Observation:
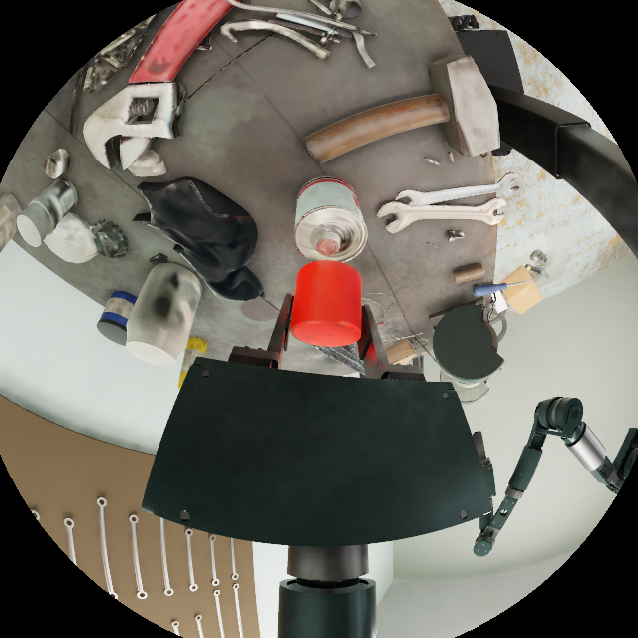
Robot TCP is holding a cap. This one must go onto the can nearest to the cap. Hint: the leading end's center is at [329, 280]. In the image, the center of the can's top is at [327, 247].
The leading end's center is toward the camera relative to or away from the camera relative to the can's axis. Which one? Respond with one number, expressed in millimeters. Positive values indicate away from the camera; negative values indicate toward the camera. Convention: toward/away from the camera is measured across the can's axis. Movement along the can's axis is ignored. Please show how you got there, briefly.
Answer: Leading end at [329, 280], can at [327, 247]
Gap along the axis ≈ 30.6 mm
Pushed straight on, it lands at [327, 257]
Its miss has a component of 9.8 px away from the camera
Scale that way ≈ 0.8 px/mm
Offset = 9.8 / 0.8 = 12.2 mm
Final answer: +12.2

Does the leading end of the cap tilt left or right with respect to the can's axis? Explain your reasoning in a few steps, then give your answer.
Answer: Leading end at [329, 280]
50 mm back along its center line: [325, 334]
If it were straight, that would be at [332, 330]
The difference has a component of 7.3 px left
At about 1.31 px/mm, that's 7.3 / 1.31 = 5.6 mm
Its tail end leans asin(5.6 / 50) = 6° that way, so its leading end points right
Final answer: Right

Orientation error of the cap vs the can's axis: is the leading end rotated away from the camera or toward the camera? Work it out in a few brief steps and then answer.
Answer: If it were straight, the cap would be seen about 47° from end-on
It's seen about 55° from end-on
Its tail end leans 55 - 47 = 8° away from the camera, so its leading end points toward the camera
Final answer: Toward

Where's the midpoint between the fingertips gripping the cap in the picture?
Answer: [326, 311]

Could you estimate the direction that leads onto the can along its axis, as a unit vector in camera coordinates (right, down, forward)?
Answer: [-0.02, -0.83, 0.55]

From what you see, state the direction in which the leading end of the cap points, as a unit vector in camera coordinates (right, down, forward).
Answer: [0.08, -0.90, 0.43]

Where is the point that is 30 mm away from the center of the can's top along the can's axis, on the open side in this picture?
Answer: [329, 270]

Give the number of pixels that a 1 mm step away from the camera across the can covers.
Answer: 0.8
